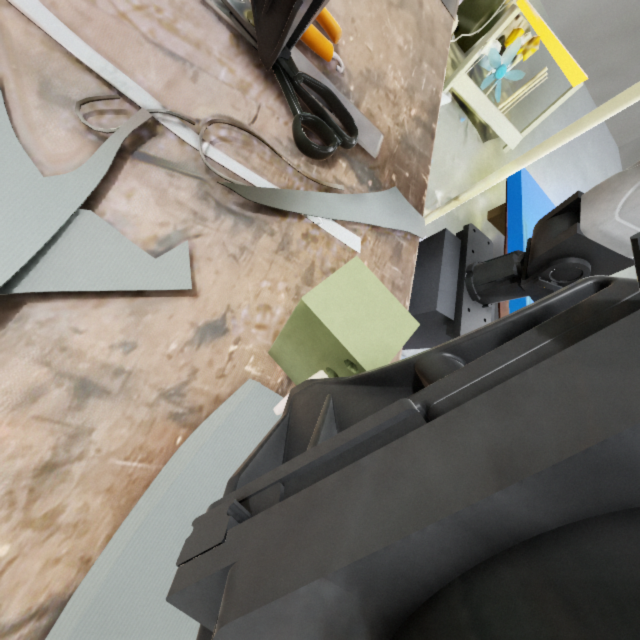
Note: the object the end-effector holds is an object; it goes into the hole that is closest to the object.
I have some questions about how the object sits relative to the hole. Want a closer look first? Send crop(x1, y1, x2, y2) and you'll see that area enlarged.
crop(260, 320, 360, 420)
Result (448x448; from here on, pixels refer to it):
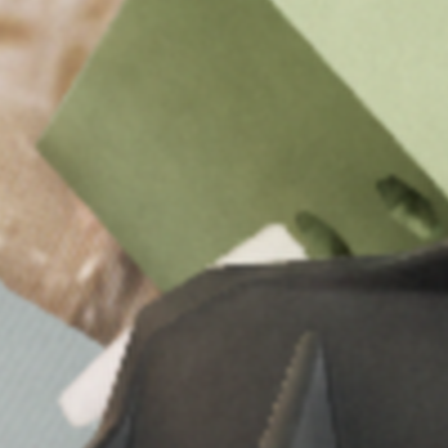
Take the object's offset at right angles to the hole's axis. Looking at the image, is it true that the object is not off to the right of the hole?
Yes
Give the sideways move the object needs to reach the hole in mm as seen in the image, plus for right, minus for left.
+1.7 mm
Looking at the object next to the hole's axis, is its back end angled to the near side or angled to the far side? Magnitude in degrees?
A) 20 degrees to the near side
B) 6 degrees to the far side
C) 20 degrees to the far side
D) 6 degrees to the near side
C
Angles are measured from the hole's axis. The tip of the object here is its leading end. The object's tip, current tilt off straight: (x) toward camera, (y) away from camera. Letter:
x
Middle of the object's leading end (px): x=299, y=246
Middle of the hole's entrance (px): x=324, y=240
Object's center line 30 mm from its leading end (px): x=98, y=385
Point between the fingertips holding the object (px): x=199, y=313
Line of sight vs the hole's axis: 68 degrees
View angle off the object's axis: 89 degrees
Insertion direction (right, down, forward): [0.67, -0.58, 0.47]
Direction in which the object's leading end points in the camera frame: [0.83, -0.55, 0.11]
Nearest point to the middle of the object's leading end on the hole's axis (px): x=316, y=247
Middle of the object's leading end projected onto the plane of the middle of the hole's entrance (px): x=307, y=238
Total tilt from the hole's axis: 23 degrees
